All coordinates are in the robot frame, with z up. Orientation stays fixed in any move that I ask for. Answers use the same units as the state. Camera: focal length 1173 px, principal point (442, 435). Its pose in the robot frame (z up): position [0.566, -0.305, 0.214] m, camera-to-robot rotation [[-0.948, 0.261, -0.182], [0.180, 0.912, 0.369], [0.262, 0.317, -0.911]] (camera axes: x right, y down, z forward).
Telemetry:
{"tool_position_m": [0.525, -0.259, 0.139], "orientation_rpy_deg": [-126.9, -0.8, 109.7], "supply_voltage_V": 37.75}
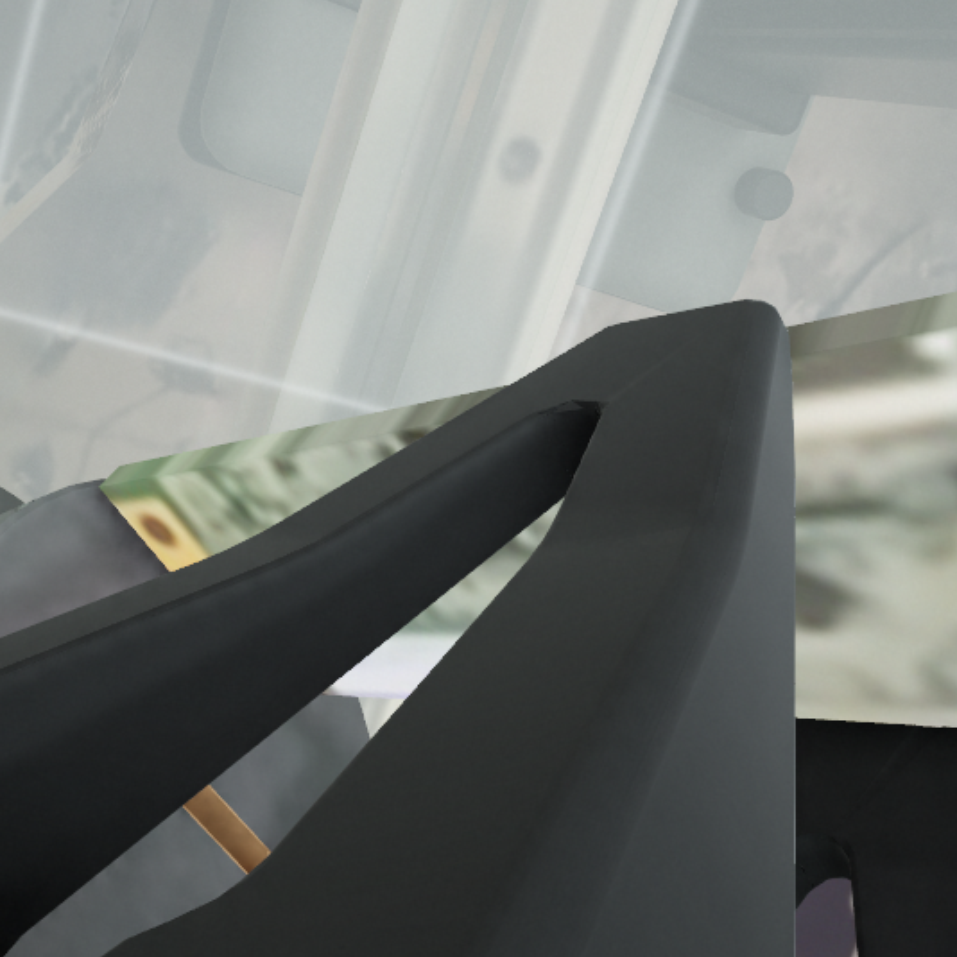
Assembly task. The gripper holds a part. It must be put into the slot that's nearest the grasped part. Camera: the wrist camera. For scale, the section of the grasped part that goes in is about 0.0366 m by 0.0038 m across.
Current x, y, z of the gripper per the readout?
[0.525, -0.259, 0.139]
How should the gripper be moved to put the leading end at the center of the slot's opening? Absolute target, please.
[0.531, -0.240, 0.155]
